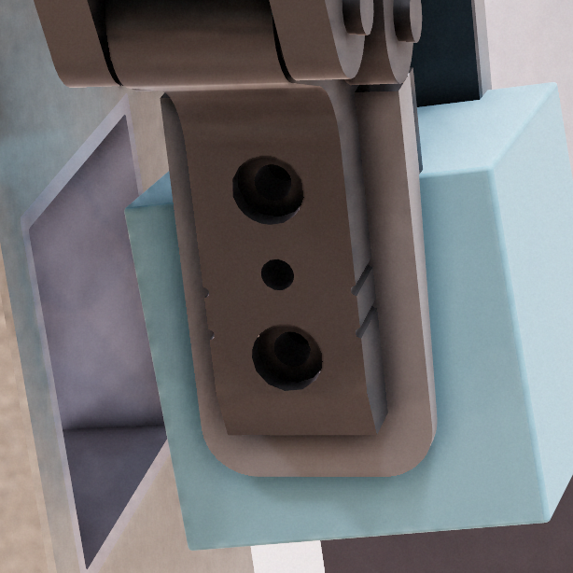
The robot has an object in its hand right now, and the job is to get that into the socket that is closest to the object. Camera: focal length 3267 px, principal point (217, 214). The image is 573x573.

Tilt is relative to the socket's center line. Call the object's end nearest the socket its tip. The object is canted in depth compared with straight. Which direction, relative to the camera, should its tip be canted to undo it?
Toward the camera
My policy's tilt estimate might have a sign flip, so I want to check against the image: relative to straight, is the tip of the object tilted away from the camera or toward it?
The tip is tilted away from the camera.
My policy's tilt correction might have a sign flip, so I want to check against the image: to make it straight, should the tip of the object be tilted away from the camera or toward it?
The tip should be tilted toward the camera.
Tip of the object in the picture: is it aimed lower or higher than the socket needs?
lower
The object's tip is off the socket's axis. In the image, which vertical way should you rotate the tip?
Up
